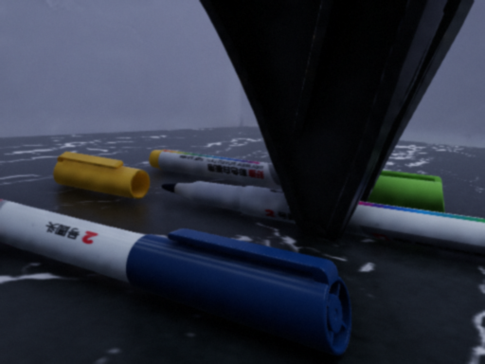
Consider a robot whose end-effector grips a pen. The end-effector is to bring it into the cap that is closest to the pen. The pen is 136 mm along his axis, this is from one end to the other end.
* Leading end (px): (161, 186)
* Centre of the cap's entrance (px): (140, 184)
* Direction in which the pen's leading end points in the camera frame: [-0.87, -0.12, 0.48]
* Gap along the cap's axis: 1.9 mm
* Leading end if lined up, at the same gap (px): (144, 185)
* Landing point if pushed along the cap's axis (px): (157, 185)
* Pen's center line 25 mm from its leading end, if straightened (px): (216, 196)
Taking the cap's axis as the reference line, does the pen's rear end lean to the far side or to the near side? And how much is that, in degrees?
0°
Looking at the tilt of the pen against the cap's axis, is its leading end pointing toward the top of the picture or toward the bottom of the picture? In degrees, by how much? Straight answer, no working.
Down, 1°
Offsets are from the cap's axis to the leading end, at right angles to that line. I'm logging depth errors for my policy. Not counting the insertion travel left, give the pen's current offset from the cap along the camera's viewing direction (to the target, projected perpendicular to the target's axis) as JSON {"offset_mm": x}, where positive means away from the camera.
{"offset_mm": 10.0}
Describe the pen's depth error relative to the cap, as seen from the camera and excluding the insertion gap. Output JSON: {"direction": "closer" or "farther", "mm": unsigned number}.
{"direction": "farther", "mm": 10.0}
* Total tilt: 1°
